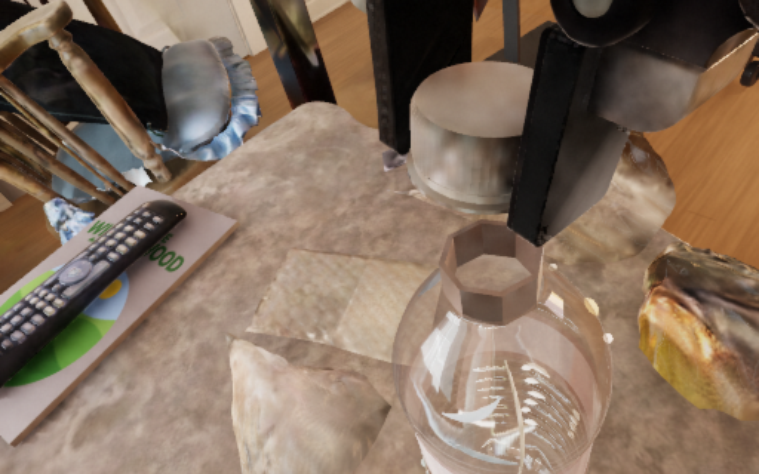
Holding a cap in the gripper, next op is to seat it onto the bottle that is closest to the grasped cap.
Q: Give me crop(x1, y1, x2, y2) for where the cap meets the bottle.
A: crop(310, 130, 640, 460)
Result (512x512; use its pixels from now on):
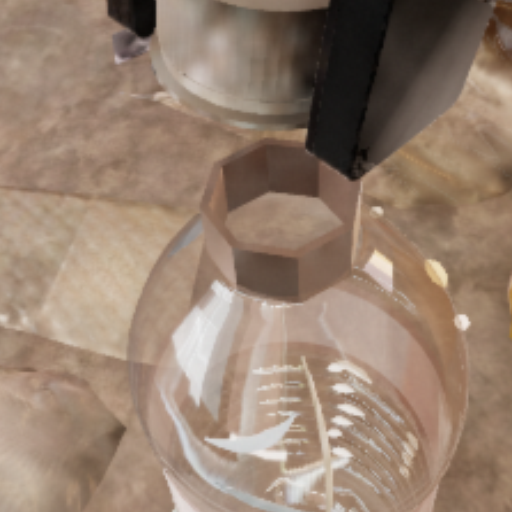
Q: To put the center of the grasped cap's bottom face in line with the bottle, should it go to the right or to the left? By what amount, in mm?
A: right, 1 mm
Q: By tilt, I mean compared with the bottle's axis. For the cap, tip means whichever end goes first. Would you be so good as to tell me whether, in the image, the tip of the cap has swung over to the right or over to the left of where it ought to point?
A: It has swung 7.8° over to the left.
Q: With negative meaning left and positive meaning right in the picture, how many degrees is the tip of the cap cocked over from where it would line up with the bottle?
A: -7.8°
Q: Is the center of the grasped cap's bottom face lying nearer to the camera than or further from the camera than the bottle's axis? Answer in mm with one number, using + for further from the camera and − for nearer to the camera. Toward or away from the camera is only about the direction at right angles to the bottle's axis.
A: 3
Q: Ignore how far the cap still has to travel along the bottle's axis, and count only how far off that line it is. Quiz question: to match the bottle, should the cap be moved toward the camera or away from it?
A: Toward it
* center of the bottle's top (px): (279, 193)
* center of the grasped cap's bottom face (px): (266, 53)
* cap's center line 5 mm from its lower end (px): (269, 21)
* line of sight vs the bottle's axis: 40.8°
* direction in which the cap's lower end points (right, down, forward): [0.06, 0.70, 0.71]
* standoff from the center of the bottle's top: 25 mm
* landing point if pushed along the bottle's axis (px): (275, 180)
